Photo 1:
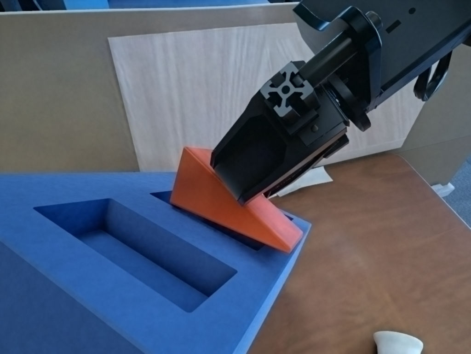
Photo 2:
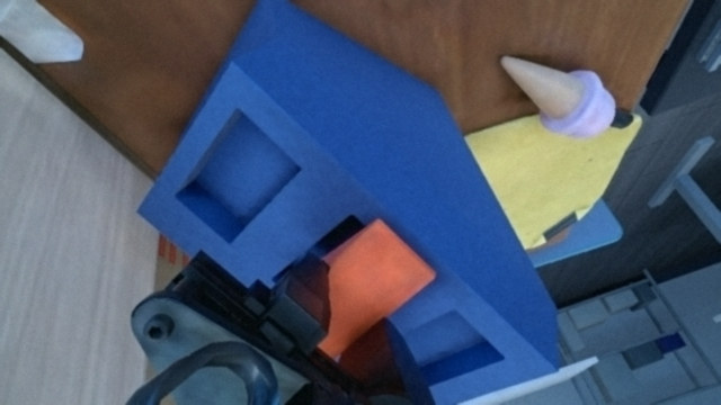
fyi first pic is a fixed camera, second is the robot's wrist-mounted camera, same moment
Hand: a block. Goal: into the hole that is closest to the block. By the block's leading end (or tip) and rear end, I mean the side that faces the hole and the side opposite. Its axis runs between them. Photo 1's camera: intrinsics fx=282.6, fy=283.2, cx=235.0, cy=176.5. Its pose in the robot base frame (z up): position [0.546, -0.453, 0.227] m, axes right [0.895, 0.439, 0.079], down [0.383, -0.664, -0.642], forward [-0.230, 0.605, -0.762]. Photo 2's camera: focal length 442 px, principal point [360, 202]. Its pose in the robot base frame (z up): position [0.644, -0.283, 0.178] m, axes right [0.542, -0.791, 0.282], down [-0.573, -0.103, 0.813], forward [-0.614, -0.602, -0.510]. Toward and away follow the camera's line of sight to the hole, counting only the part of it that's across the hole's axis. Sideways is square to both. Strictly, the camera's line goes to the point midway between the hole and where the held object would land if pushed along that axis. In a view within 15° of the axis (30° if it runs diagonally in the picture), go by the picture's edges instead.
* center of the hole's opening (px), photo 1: [214, 215]
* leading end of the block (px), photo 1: [237, 220]
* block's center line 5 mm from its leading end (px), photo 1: [240, 210]
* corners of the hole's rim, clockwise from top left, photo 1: [148, 193], [182, 189], [275, 235], [258, 252]
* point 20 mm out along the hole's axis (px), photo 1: [228, 177]
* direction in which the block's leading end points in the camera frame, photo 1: [-0.28, 0.95, 0.15]
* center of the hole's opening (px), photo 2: [335, 274]
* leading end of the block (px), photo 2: [359, 275]
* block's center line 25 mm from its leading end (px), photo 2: [333, 326]
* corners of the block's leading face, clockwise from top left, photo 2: [293, 277], [378, 216], [438, 272], [344, 320]
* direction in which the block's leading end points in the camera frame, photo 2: [0.35, -0.58, 0.73]
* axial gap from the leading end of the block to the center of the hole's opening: 4.1 mm
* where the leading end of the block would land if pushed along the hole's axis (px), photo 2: [362, 268]
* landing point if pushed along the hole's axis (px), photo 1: [233, 228]

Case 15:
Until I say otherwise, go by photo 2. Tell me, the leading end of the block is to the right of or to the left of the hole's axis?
right

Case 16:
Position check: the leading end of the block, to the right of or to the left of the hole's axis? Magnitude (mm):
right, 8.6 mm

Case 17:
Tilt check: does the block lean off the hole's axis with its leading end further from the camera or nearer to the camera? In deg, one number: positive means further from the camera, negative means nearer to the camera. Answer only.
-5

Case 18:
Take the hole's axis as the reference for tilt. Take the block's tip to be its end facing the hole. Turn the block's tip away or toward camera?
away

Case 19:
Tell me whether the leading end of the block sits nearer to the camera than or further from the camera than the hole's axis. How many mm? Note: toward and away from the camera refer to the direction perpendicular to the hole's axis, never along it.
nearer, 10.8 mm

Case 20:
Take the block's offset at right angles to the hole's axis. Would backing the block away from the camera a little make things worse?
No

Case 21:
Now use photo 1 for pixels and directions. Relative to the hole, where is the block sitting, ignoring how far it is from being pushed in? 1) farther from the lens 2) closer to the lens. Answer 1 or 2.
2

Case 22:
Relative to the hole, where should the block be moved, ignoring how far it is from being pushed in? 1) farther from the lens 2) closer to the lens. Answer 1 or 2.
1
